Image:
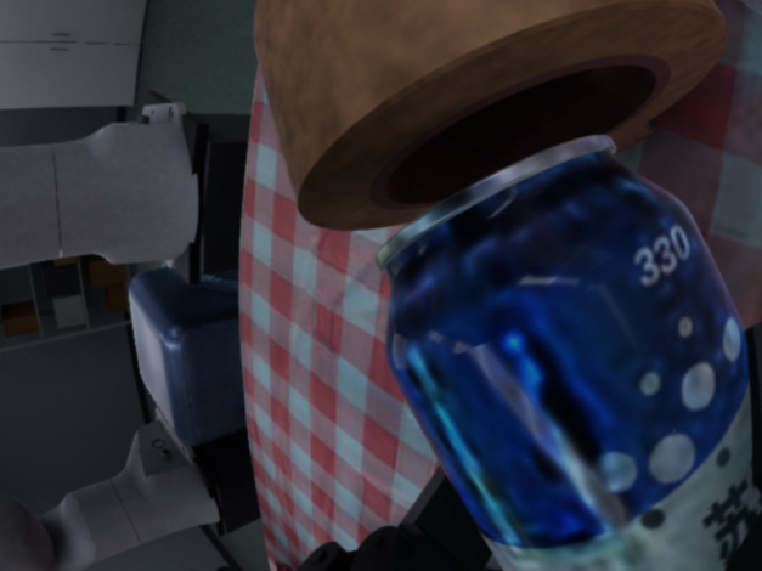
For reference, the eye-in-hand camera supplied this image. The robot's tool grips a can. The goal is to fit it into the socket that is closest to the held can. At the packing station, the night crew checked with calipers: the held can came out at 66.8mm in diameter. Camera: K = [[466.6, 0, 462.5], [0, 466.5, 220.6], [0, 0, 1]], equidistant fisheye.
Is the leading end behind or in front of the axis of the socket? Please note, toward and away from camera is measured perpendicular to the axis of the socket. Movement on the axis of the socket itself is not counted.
in front
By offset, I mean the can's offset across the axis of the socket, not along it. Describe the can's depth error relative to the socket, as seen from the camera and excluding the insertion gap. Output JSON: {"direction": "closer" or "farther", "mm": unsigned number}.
{"direction": "closer", "mm": 13}
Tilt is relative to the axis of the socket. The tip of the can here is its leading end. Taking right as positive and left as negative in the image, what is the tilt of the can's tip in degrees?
-5°
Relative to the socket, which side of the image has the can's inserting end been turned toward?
Left
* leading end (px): (494, 203)
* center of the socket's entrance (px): (525, 144)
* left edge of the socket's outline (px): (394, 201)
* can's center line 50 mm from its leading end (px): (602, 416)
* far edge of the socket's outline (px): (530, 171)
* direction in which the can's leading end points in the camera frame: [-0.45, -0.88, 0.15]
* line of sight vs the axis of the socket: 76°
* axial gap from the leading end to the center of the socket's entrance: 12 mm
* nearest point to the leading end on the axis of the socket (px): (545, 191)
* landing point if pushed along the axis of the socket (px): (472, 150)
